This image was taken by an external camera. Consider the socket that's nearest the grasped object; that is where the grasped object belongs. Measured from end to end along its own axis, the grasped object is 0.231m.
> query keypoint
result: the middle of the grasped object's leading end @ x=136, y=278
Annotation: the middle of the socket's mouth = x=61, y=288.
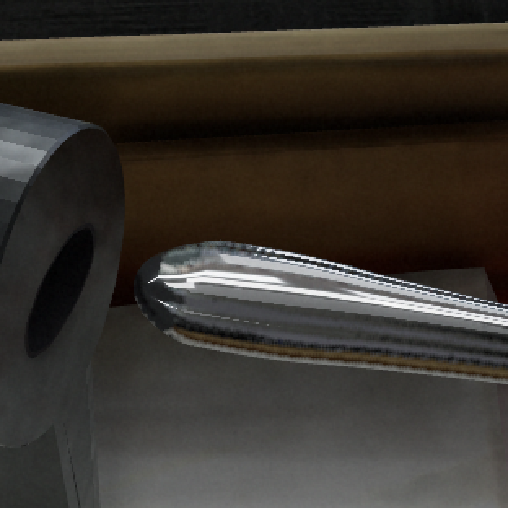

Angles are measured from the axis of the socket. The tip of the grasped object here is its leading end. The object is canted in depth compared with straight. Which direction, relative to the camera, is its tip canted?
Away from the camera
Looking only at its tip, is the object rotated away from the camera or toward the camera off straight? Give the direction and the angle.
Away from the camera, 4°
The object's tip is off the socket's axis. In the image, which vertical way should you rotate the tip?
Up
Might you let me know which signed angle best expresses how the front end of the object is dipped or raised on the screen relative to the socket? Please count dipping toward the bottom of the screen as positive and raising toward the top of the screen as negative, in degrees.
+3°
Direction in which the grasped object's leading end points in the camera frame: [-0.93, -0.19, 0.32]
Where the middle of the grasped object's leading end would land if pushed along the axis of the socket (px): x=69, y=261
